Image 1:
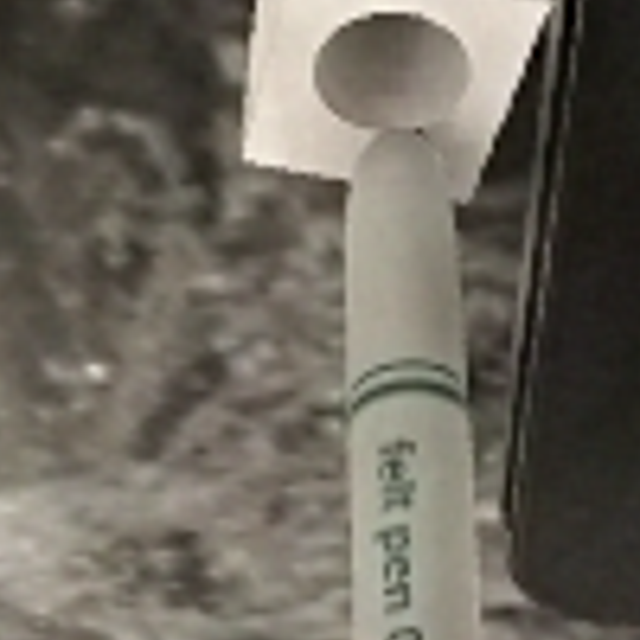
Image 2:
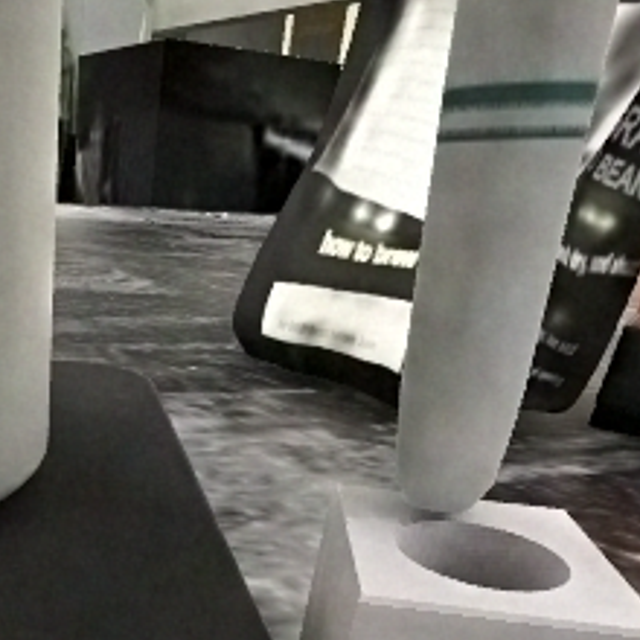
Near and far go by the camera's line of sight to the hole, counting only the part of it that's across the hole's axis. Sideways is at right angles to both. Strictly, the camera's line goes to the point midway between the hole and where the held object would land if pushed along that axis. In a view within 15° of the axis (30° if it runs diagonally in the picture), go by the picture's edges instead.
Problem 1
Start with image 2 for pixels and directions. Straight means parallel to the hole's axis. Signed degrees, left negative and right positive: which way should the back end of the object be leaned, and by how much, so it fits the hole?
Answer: +5°
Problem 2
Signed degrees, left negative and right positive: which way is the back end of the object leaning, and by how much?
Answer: -5°
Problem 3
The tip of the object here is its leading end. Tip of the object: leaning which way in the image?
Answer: Right
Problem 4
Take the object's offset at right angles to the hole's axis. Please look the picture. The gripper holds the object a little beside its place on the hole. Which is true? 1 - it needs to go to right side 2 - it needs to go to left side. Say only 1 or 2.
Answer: 1
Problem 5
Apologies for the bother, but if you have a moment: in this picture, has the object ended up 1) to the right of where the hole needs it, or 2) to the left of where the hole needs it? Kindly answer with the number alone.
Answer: 2
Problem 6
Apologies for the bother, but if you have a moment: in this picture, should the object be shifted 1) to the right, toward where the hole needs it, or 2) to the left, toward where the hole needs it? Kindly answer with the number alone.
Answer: 1
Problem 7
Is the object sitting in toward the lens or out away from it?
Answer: out
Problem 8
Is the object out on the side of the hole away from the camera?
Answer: Yes
